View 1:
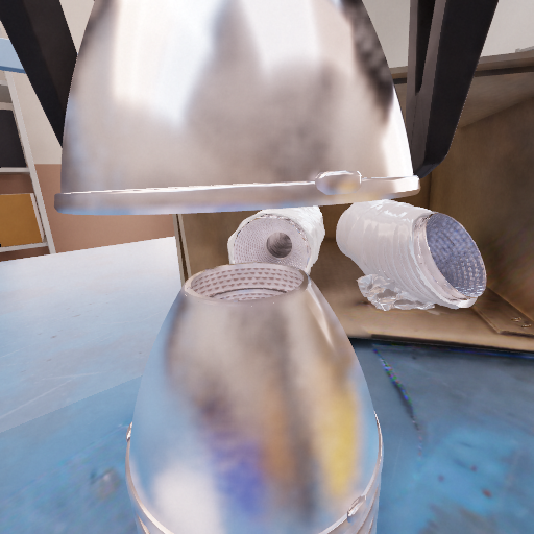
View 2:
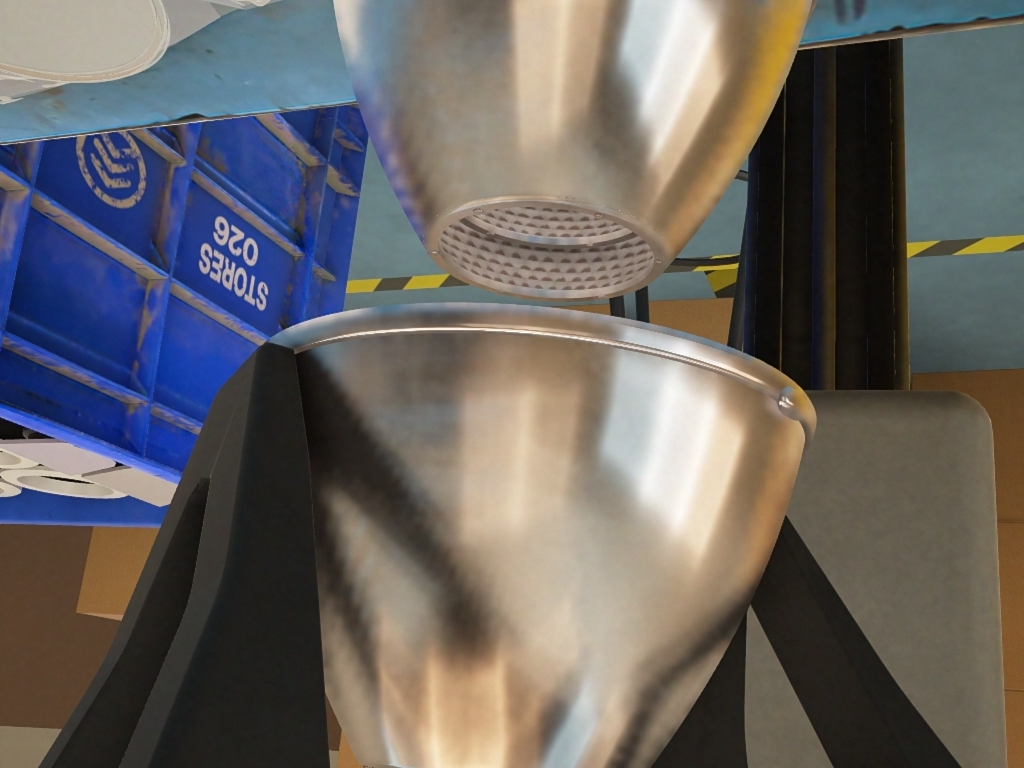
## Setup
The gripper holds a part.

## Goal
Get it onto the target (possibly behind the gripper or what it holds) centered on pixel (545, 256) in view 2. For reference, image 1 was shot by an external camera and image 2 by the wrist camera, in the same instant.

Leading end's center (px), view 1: (244, 197)
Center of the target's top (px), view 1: (247, 278)
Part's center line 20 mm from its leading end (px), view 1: (238, 99)
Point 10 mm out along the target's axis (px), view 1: (245, 240)
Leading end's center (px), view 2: (529, 410)
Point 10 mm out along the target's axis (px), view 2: (539, 327)
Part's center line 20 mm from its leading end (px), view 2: (515, 564)
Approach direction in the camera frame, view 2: [0.09, -0.95, 0.30]
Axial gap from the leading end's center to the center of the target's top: 20.4 mm
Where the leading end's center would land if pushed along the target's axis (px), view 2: (542, 265)
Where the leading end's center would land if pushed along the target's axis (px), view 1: (249, 281)
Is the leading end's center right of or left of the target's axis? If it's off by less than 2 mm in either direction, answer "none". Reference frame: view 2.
none
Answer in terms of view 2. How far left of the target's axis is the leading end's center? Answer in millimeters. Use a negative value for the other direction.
0.3
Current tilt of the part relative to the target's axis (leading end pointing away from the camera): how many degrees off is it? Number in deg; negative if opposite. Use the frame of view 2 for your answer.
1
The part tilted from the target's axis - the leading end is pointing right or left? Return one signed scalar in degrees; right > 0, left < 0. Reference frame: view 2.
0
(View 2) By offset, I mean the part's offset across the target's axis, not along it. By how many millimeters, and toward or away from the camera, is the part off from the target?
2.8 mm away from the camera.
